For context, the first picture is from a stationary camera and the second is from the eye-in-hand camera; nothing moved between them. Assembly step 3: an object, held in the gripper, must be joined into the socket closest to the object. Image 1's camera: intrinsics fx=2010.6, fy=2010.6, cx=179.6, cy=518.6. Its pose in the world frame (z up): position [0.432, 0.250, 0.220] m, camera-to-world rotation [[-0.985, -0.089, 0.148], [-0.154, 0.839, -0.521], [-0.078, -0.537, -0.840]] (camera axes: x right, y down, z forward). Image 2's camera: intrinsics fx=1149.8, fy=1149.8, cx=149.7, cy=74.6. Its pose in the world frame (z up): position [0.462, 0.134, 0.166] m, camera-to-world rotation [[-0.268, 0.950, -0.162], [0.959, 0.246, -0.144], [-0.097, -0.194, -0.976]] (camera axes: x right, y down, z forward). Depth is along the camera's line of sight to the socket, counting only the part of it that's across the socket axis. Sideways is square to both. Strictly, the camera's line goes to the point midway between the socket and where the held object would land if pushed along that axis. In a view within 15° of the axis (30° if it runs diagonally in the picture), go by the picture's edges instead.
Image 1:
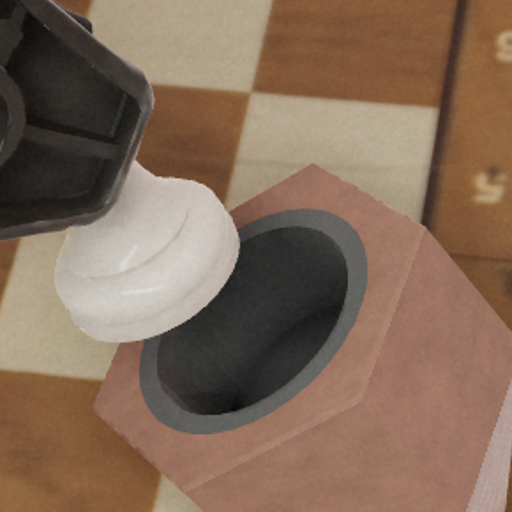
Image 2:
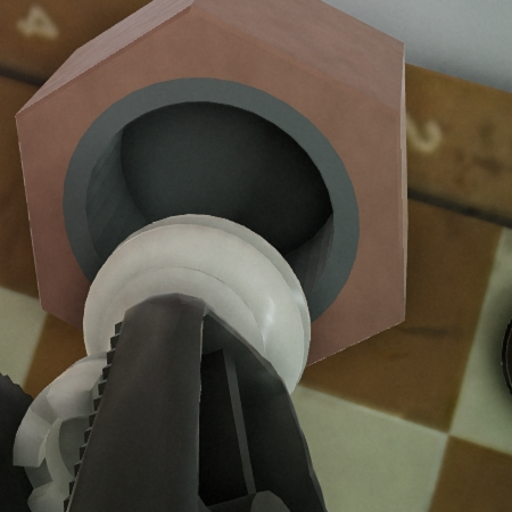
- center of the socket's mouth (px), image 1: [249, 319]
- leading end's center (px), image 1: [156, 276]
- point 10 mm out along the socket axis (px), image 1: [193, 260]
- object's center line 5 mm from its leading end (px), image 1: [133, 239]
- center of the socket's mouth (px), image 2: [207, 219]
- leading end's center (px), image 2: [202, 318]
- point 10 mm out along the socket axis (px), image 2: [186, 272]
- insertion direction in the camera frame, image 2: [0.22, -0.32, 0.92]
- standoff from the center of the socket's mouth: 1.2 cm
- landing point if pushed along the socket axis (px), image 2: [225, 253]
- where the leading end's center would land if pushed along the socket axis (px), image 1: [223, 344]
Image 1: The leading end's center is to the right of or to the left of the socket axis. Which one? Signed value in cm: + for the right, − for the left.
-0.4
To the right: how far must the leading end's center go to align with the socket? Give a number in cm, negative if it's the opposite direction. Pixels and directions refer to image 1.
+0.4
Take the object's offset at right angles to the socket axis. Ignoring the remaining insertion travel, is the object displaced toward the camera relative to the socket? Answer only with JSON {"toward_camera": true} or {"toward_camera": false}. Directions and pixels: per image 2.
{"toward_camera": false}
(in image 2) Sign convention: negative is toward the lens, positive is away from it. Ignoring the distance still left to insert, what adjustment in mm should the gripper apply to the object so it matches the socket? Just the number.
-3
